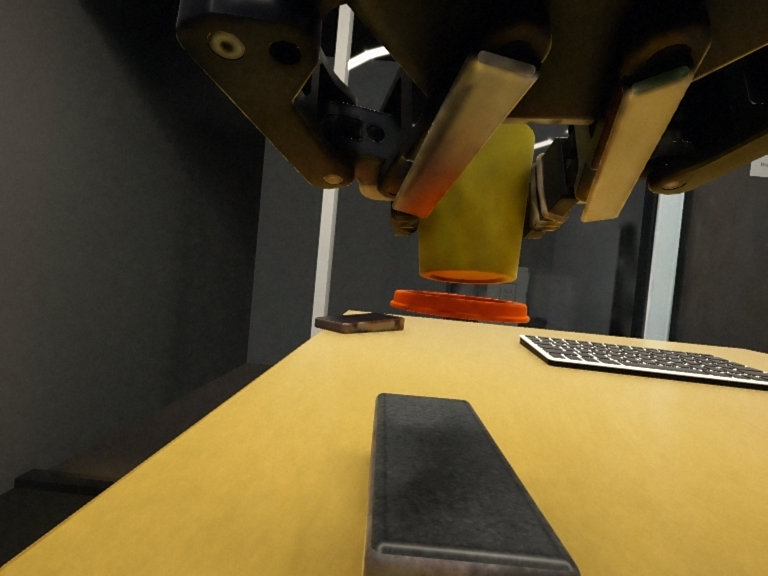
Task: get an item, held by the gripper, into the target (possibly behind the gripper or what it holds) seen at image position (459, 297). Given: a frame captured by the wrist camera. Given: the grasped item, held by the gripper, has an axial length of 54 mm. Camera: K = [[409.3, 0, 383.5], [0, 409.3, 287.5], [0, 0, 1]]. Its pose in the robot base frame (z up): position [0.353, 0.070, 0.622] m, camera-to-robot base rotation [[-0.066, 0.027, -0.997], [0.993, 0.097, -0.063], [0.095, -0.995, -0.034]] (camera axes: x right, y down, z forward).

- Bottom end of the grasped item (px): (466, 278)
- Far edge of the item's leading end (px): (465, 284)
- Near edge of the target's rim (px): (458, 299)
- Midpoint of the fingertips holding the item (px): (467, 215)
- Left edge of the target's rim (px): (408, 291)
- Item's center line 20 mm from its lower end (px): (469, 226)
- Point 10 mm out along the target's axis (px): (462, 271)

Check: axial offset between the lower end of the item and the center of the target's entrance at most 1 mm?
No
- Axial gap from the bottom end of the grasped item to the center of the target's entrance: 7.5 mm
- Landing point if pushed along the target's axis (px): (464, 297)

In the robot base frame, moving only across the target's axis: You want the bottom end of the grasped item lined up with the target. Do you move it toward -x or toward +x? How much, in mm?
Can't tell exactly from this view: somewhere between 8.0 mm -x and 5.0 mm +x. A closer look or another angle would help.

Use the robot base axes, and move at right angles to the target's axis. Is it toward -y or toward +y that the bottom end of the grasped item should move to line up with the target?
-y

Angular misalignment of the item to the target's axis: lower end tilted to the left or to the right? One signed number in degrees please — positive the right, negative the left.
3

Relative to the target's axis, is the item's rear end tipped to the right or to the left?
Left

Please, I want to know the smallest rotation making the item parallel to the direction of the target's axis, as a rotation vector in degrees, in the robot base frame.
[-2, 8, 0]

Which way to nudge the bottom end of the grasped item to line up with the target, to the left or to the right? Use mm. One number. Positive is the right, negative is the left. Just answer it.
-1.9

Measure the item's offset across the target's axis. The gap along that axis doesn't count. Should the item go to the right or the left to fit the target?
It should go to the left.

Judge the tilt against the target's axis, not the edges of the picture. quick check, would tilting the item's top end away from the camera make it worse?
yes

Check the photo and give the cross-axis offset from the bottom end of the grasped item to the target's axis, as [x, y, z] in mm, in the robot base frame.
[-0.3, -1.9, 0.0]
